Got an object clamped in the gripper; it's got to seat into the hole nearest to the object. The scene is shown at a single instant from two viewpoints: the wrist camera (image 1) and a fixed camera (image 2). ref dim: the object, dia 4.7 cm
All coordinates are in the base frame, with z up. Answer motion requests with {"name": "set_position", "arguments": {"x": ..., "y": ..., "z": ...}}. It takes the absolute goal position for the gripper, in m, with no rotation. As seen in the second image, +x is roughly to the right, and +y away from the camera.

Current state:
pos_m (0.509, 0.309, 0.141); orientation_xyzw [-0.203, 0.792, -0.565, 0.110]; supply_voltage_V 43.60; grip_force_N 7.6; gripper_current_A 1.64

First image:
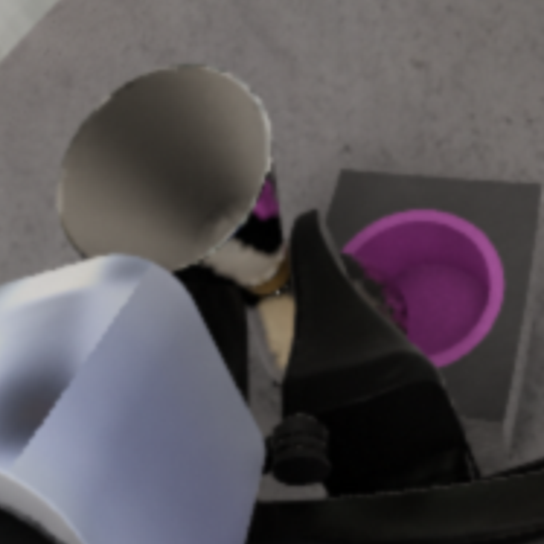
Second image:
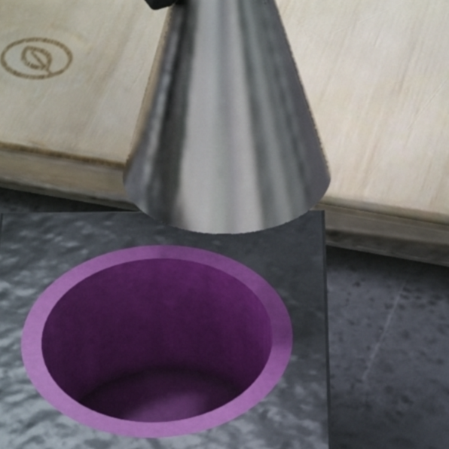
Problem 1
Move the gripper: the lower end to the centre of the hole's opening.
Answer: {"name": "set_position", "arguments": {"x": 0.493, "y": 0.283, "z": 0.116}}
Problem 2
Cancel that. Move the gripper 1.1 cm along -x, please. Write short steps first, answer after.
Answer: Now at (0.509, 0.309, 0.141)
Move by (-0.011, 0.000, 0.000)
x: 0.509 - 0.011 = 0.498
y: 0.309 + 0.000 = 0.309
z: 0.141 + 0.000 = 0.141
Answer: {"name": "set_position", "arguments": {"x": 0.498, "y": 0.309, "z": 0.141}}
